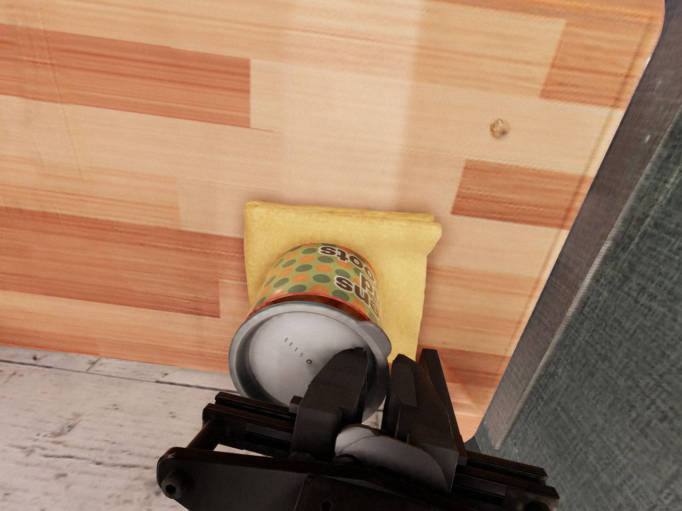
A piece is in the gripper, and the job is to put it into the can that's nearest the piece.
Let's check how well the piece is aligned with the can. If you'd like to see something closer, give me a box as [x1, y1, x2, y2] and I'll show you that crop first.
[180, 200, 460, 480]
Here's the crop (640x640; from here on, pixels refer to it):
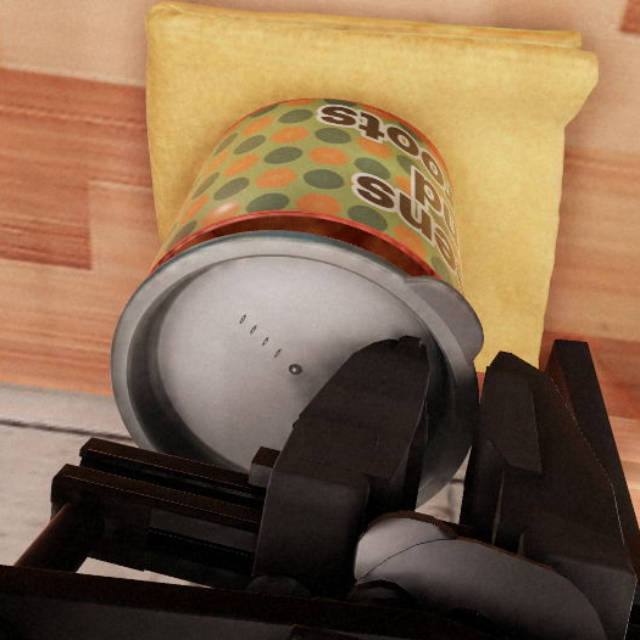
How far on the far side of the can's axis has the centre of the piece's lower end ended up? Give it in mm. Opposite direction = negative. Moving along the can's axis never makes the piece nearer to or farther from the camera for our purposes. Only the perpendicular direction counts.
1.6
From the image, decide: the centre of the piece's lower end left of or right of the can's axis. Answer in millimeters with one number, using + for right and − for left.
0.3
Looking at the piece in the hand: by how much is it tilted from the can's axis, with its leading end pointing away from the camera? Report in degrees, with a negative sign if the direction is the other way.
3
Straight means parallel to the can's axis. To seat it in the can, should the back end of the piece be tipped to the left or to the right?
right
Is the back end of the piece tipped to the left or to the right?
left
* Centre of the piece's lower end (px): (297, 373)
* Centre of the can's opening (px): (299, 354)
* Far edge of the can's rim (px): (278, 466)
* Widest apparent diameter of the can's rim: 329 px
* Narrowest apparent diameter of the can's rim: 251 px
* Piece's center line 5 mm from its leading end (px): (292, 392)
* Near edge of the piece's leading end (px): (321, 246)
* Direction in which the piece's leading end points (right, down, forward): [0.11, -0.37, 0.92]
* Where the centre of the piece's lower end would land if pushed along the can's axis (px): (299, 361)
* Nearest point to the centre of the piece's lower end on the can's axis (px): (296, 366)
